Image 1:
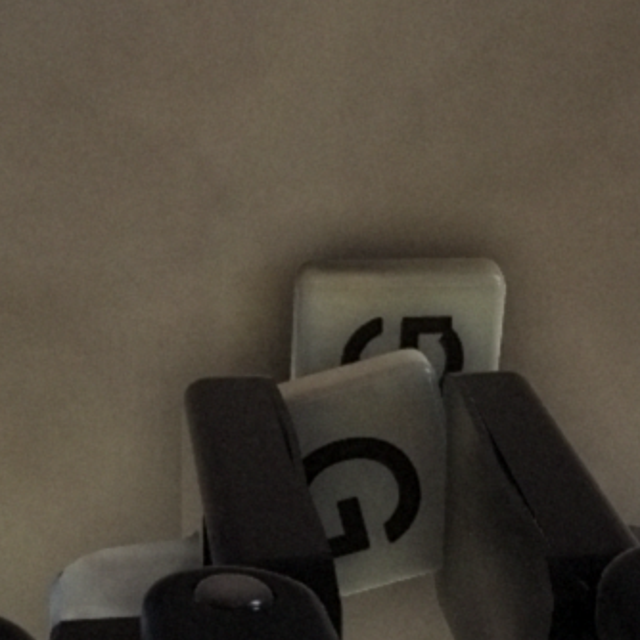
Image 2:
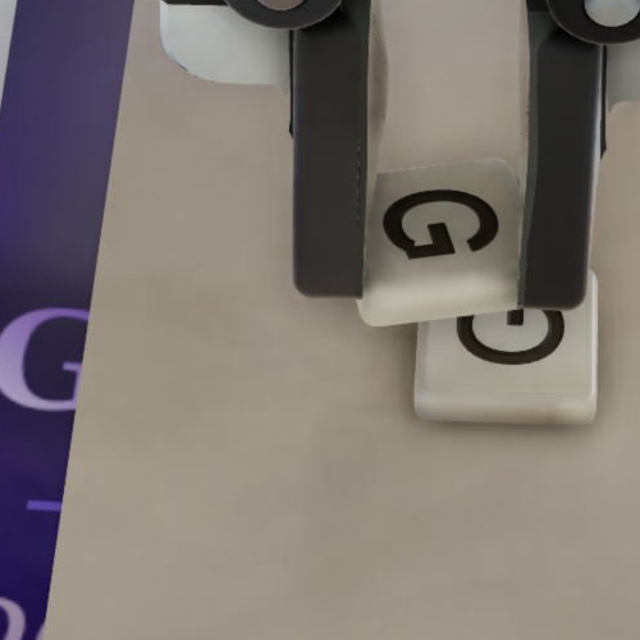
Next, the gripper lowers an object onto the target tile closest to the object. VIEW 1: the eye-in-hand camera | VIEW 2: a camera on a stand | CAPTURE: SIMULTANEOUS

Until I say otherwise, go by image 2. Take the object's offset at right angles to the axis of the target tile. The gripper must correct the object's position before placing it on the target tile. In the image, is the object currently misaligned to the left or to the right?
To the left
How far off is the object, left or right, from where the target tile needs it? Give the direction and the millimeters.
7.5 mm left
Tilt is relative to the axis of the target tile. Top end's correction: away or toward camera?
toward
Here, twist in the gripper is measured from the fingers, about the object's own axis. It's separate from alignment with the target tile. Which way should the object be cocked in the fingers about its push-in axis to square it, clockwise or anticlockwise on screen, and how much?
clockwise, 14°
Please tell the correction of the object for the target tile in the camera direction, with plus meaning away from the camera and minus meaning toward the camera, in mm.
+2.5 mm
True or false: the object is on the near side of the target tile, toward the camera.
True
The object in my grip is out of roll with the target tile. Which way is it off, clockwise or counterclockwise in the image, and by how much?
Counterclockwise, by 15°.
